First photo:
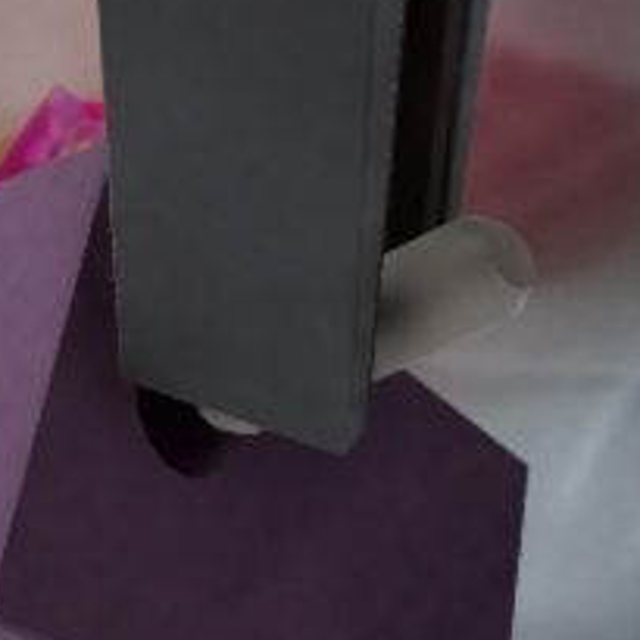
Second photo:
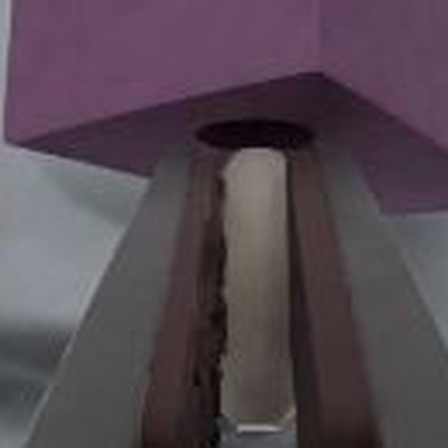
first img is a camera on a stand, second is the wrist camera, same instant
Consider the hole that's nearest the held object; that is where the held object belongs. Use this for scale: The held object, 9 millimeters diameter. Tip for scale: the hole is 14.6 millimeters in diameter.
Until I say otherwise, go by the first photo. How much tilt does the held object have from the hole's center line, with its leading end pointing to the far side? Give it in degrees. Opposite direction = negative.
5
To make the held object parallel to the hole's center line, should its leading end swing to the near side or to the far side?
near side
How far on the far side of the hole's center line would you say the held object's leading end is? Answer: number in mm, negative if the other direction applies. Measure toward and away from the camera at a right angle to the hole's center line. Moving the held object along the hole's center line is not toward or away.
0.3
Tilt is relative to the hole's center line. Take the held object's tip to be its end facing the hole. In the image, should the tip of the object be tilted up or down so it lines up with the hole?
up
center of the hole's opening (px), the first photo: [192, 398]
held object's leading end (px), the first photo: [215, 395]
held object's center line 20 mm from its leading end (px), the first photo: [379, 317]
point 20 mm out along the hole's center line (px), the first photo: [375, 365]
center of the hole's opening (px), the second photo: [255, 136]
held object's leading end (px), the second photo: [257, 156]
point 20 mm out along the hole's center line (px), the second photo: [255, 300]
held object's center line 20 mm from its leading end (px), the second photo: [257, 316]
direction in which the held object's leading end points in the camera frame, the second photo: [0.01, -0.99, 0.15]
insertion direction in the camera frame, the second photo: [0.01, -1.00, -0.05]
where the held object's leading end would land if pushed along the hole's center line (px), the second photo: [257, 136]
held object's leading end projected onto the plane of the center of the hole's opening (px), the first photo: [195, 398]
